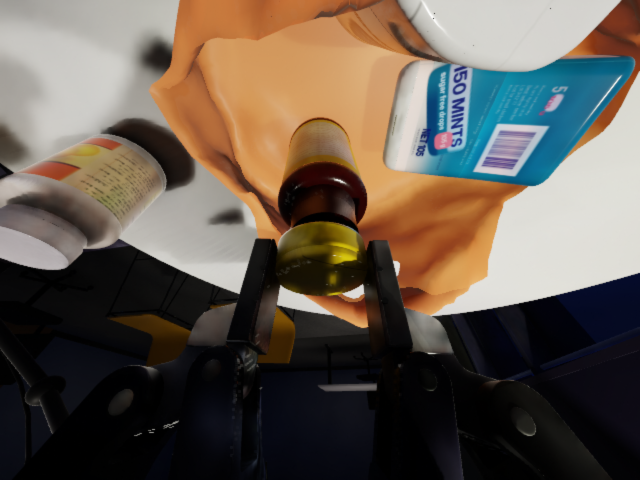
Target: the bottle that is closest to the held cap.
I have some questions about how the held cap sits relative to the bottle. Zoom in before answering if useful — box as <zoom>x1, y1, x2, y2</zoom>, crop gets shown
<zoom>270, 180, 410, 320</zoom>
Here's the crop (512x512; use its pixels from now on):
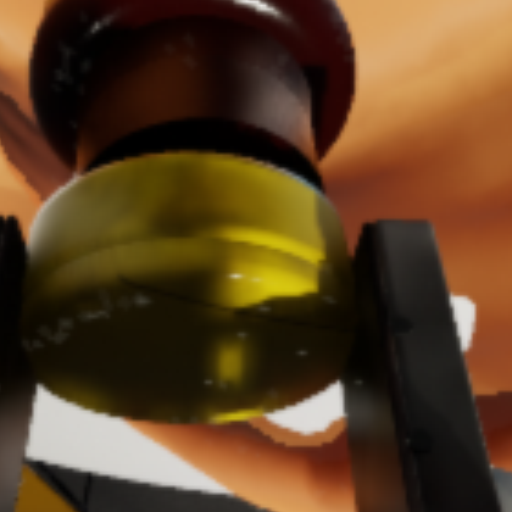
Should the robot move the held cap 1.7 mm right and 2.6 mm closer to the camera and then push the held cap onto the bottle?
Not yet. Swing the held cap's back end 7 degrees closer to the camera, pivoting on its leading end. Then make that move, and guide it straight on.
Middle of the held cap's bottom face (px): (186, 256)
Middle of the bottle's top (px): (198, 217)
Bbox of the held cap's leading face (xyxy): [28, 152, 344, 330]
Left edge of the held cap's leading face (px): (31, 261)
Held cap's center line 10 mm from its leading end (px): (188, 326)
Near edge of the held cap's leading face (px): (181, 151)
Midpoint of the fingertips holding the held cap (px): (190, 260)
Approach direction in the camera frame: [-0.02, -0.73, 0.69]
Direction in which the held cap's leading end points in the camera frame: [-0.01, -0.80, 0.60]
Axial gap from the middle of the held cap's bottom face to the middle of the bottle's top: 4.4 mm
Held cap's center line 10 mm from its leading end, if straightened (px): (188, 320)
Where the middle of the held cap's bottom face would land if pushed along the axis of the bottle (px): (186, 231)
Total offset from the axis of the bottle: 3.1 mm
